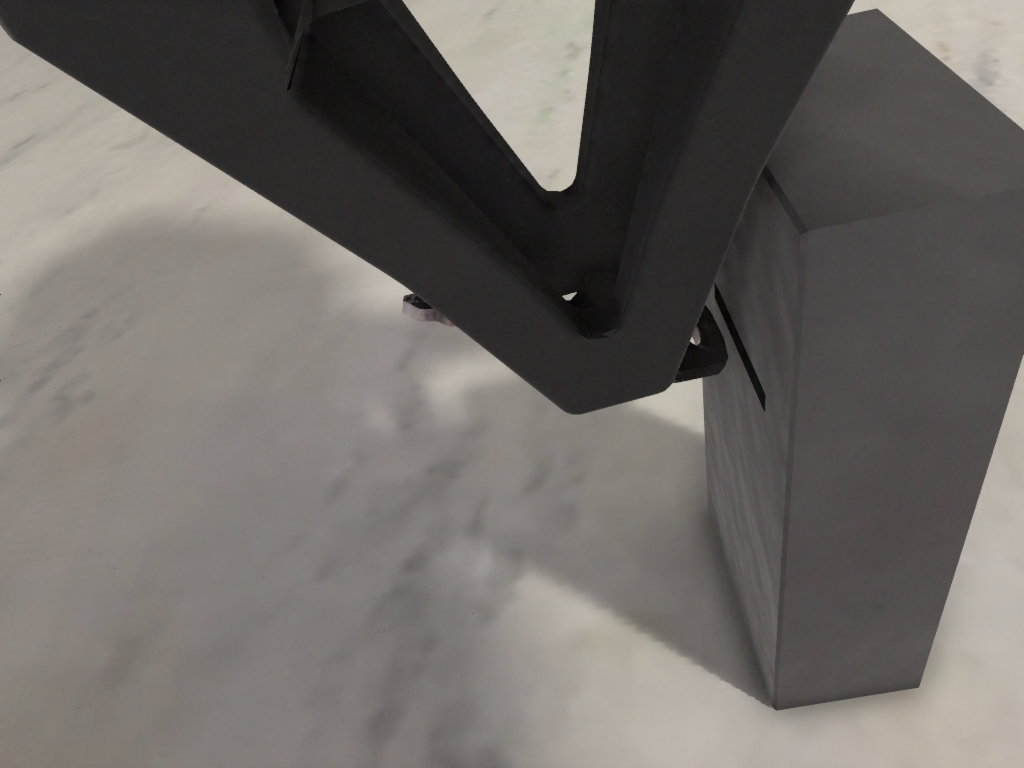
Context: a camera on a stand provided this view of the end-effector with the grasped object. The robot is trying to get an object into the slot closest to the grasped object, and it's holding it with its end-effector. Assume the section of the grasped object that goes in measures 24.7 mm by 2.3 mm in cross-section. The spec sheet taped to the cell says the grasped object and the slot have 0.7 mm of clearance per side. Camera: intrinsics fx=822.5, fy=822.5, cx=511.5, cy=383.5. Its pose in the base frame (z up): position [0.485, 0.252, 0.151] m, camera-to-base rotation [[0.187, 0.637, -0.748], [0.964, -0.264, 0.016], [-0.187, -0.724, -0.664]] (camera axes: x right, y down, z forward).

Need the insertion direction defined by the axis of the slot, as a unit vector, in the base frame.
[0.11, 0.99, 0.00]
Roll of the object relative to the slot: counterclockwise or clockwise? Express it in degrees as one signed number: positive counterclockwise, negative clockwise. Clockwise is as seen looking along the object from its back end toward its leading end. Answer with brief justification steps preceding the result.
Across its leading end, its midline runs from [713, 337] to [718, 325]
Matched to the slot, that would run from [713, 337] to [718, 325]
So it's rolled about 0°
Answer: 0
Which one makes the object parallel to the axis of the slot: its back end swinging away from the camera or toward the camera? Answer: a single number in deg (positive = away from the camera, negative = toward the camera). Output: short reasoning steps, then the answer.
If it were straight, the object would be seen about 80° from end-on
It's seen about 66° from end-on
Its back end leans 80 - 66 = 14° toward the camera, so its leading end points away from the camera
Answer: 14
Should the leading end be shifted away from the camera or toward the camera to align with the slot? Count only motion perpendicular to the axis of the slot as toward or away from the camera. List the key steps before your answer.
Leading end at [716, 331], slot at [737, 341]
Gap along the axis ≈ 2.4 mm
Pushed straight in, it lands at [732, 328]
Its miss has a component of 2.5 px away from the camera
Scale that way ≈ 1.43 px/mm
Offset = 2.5 / 1.43 = 1.7 mm
Answer: toward
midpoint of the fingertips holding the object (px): [601, 335]
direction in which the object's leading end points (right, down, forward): [0.98, 0.07, 0.18]
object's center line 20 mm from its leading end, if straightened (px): [582, 357]
